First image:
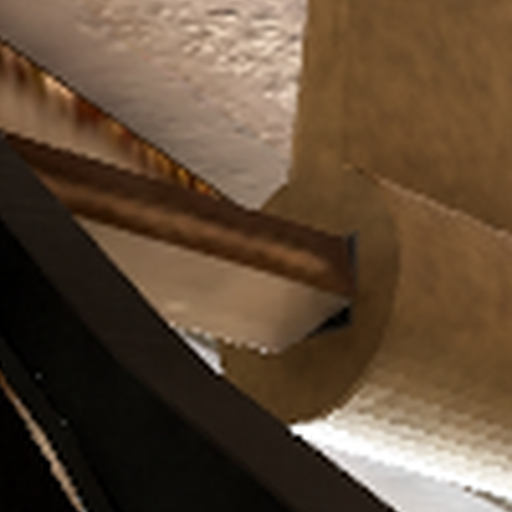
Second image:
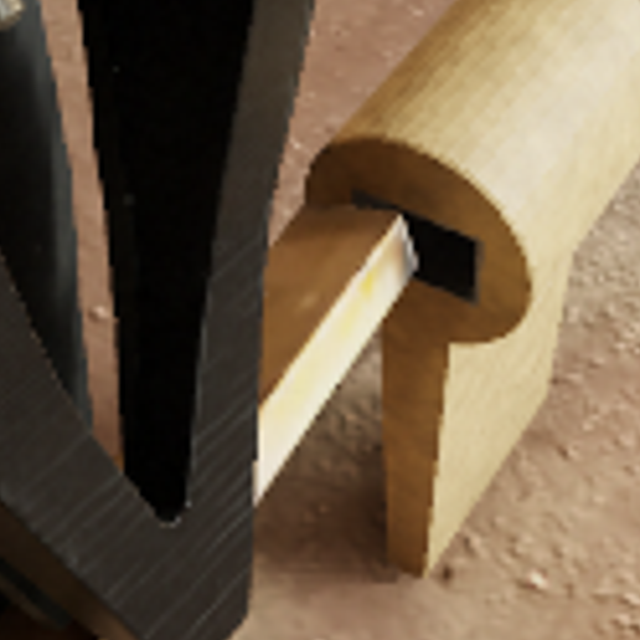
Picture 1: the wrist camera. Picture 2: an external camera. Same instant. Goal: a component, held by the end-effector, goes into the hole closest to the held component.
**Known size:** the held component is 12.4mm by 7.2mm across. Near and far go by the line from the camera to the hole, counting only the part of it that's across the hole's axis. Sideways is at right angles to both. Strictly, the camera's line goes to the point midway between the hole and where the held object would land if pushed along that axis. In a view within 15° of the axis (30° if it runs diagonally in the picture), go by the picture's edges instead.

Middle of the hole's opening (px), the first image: (303, 291)
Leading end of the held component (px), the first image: (315, 297)
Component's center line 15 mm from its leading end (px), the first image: (196, 263)
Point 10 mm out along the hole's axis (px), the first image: (232, 265)
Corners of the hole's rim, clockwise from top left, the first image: (260, 261), (354, 235), (349, 324), (253, 345)
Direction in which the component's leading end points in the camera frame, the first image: [0.78, 0.34, 0.53]
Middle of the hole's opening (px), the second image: (415, 247)
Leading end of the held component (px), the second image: (363, 230)
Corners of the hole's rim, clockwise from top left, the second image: (356, 191), (477, 241), (473, 302), (356, 253)
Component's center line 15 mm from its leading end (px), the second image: (300, 319)
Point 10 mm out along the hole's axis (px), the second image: (370, 304)
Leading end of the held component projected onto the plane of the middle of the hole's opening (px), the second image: (375, 215)
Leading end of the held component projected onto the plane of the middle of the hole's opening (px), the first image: (334, 304)
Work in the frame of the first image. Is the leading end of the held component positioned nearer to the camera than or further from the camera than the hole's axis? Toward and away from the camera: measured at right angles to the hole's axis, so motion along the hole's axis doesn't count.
Nearer
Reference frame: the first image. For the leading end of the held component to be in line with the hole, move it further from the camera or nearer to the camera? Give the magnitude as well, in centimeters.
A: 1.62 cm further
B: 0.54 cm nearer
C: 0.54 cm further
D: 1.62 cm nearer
C
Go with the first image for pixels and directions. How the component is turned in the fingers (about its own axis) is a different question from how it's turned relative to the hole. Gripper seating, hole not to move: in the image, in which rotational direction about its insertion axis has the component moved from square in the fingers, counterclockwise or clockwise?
Clockwise
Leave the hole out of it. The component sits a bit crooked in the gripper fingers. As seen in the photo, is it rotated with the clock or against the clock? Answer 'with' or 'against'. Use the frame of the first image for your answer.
with
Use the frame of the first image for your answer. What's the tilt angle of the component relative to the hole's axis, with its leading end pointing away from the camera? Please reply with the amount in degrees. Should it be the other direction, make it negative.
-4
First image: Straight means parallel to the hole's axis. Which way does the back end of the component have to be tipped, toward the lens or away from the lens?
Toward the lens
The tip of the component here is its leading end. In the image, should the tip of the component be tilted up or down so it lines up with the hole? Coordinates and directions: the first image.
down
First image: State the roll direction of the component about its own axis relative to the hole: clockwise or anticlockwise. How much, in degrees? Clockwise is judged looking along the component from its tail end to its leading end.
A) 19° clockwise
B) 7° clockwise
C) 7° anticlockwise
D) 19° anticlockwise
D
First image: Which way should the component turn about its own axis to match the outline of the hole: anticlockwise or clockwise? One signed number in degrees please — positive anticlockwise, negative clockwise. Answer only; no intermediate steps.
-19
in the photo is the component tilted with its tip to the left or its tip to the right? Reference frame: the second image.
left
